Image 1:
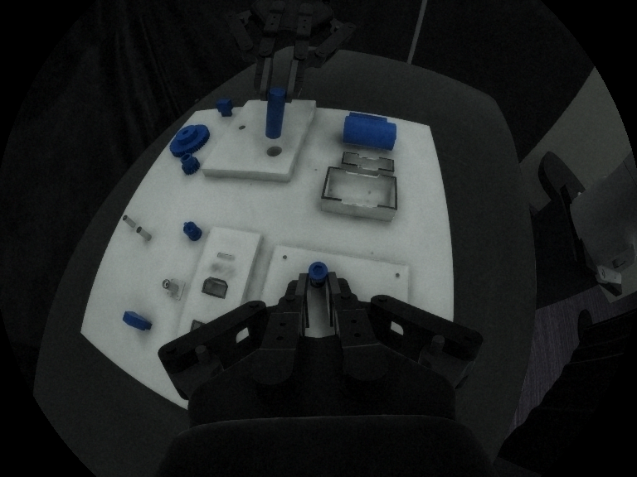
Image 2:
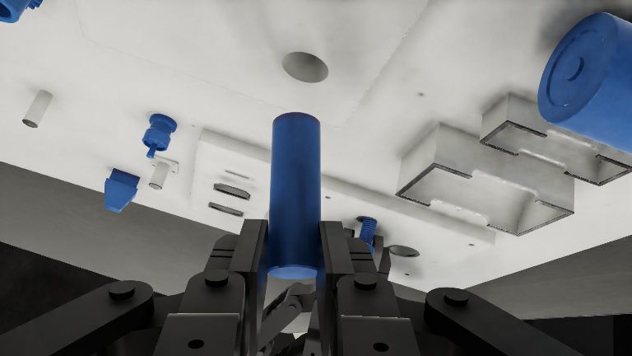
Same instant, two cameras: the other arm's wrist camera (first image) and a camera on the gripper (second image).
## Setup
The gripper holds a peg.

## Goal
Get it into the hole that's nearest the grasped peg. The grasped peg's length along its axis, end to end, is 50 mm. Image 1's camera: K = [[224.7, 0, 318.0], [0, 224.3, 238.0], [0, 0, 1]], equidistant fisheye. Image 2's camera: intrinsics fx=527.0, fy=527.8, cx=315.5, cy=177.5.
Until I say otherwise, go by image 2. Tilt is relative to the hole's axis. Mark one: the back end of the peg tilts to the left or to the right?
right

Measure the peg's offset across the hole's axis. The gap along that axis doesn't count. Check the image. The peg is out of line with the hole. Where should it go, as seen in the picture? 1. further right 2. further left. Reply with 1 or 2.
2
